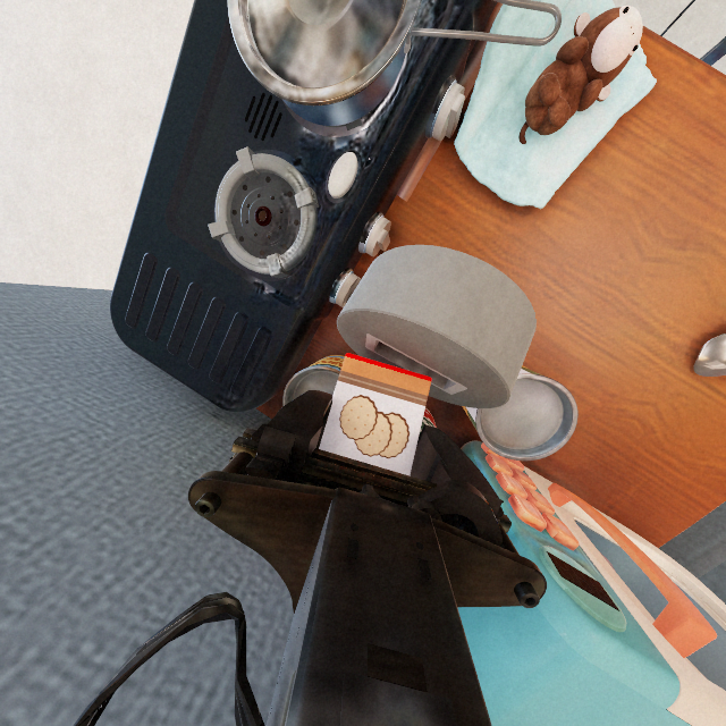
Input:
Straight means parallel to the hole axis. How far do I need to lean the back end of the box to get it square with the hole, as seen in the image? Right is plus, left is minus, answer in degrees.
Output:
-13°
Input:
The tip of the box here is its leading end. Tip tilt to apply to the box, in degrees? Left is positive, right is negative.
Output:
-13°
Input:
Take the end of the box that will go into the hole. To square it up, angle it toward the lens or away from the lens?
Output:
Away from the lens
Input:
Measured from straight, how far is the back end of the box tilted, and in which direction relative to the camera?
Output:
3°, away from the camera
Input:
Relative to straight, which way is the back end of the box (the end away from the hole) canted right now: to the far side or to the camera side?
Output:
Far side
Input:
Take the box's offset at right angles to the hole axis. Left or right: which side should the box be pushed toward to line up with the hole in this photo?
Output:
right
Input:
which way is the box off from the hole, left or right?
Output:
left
